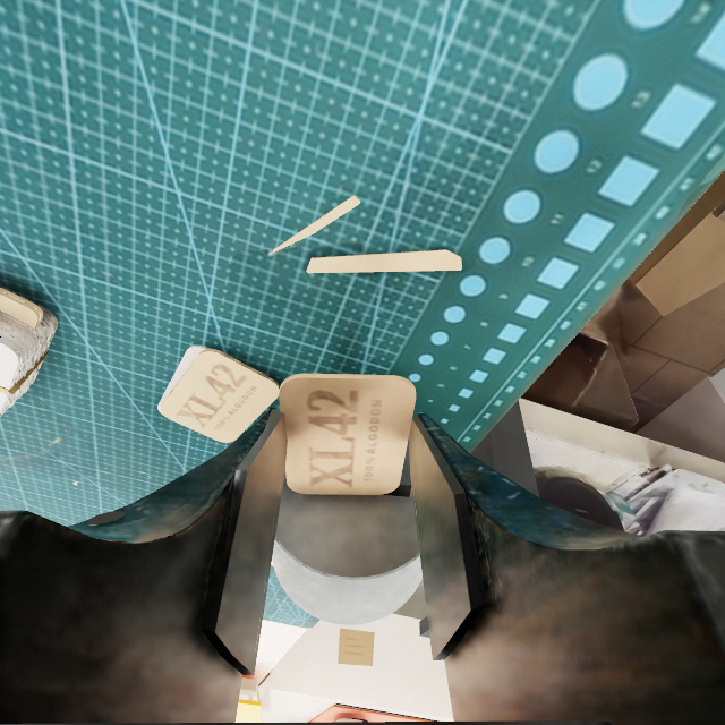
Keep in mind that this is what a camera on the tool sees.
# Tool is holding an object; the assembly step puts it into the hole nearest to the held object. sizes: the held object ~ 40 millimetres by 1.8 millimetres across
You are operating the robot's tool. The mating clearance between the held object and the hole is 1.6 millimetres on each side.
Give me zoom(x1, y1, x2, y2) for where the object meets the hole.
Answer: zoom(290, 340, 520, 570)
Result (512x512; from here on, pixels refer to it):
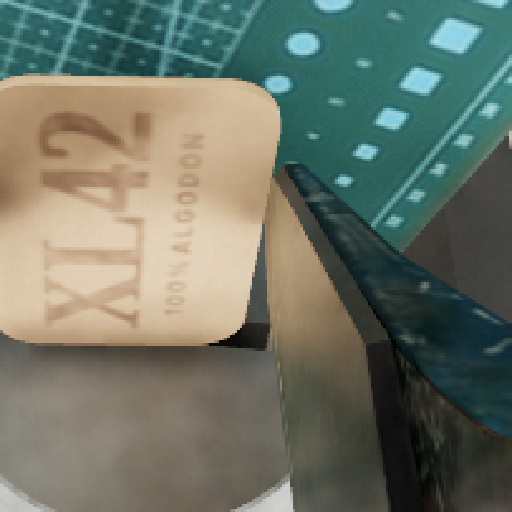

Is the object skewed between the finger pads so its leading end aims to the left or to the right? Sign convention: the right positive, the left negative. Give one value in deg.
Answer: -1

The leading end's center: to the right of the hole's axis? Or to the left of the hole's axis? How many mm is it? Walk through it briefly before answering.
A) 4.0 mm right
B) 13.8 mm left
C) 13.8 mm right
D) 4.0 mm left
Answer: Leading end at x=118, y=339, hole at x=143, y=325
Gap along the axis ≈ 1.3 mm
Pushed straight in, it lands at x=117, y=343
Its miss has a component of 24.1 px to the left
Scale that way ≈ 6.01 px/mm
Offset = 24.1 / 6.01 = 4.0 mm
=> D

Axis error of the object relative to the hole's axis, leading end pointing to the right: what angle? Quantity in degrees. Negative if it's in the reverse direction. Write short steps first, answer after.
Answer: Leading end at x=118, y=339
50 mm back along its center line: x=128, y=130
If it were straight, that would be at x=126, y=138
The difference has a component of 1.9 px to the right
At about 7.58 px/mm, that's 1.9 / 7.58 = 0.3 mm
Its rear end leans asin(0.3 / 50) = 0° that way
=> 0

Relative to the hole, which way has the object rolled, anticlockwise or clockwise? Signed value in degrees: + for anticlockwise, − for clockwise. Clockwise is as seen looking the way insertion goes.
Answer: 5

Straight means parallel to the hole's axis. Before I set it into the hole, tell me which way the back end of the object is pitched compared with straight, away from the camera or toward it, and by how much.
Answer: Away from the camera by 2°

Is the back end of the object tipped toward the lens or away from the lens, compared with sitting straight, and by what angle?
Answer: Away from the lens, 2°

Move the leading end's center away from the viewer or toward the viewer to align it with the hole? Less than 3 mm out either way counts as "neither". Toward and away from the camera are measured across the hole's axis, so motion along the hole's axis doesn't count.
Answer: away

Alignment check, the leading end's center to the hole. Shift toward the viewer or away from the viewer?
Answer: away

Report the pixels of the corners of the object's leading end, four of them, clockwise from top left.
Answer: x=15, y=334, x=220, y=335, x=220, y=345, x=14, y=343

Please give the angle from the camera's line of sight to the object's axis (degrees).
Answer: 32 deg
